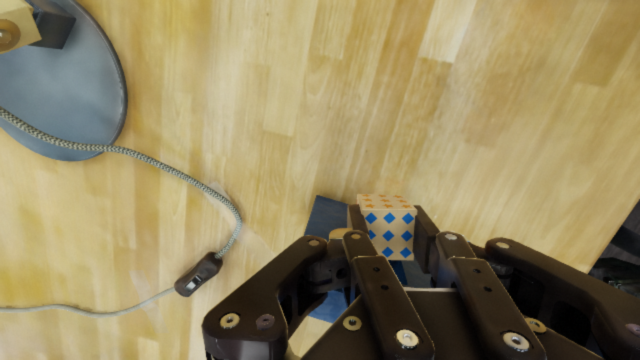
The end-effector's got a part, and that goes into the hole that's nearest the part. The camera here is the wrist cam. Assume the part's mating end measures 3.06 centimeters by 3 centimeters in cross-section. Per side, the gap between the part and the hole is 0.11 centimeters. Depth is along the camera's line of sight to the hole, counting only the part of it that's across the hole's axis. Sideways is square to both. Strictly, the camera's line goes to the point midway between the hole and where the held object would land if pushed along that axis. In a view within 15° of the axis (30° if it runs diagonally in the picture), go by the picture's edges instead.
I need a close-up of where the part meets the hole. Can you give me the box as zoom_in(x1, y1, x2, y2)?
zoom_in(280, 160, 450, 330)
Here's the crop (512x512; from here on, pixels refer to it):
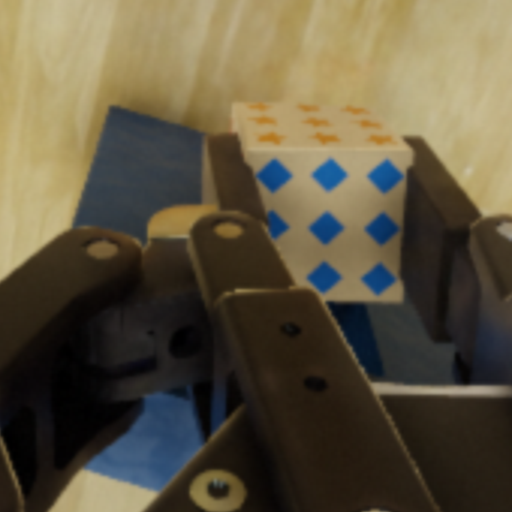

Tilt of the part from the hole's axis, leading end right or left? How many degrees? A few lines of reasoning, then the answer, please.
Leading end at (306, 268)
30 mm back along its center line: (318, 126)
If it were straight, that would be at (360, 140)
The difference has a component of 44.9 px left
At about 5.42 px/mm, that's 44.9 / 5.42 = 8.3 mm
Its rear end leans asin(8.3 / 30) = 16° that way, so its leading end points right
So: Right, 16 deg

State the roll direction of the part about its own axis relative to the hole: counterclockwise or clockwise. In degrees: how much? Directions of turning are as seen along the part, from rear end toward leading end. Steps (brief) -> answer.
Across its leading end, its midline runs from (231, 266) to (381, 271)
Matched to the hole, that would run from (231, 263) to (382, 274)
So it's rolled about 4° counterclockwise
So: Counterclockwise, 4 deg

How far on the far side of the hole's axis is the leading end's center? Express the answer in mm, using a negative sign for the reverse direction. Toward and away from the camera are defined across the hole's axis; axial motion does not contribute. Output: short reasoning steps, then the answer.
Leading end at (306, 268), hole at (300, 306)
Gap along the axis ≈ 14.6 mm
Pushed straight in, it lands at (282, 326)
Its miss has a component of 25.4 px closer to the camera
Scale that way ≈ 2.58 px/mm
Offset = 25.4 / 2.58 = 9.8 mm
So: -9.8

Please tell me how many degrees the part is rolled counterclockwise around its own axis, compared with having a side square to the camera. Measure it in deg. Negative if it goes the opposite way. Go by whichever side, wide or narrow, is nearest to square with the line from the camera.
12

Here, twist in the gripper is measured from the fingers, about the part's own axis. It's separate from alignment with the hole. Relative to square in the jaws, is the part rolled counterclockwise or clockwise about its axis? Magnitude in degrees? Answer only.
Counterclockwise, 1 deg

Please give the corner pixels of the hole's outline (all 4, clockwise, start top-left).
(227, 245), (361, 285), (386, 379), (228, 331)

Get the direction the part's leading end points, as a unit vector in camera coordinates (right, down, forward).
[-0.03, 0.98, 0.22]

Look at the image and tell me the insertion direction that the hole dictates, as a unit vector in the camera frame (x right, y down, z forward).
[-0.26, 0.90, 0.35]
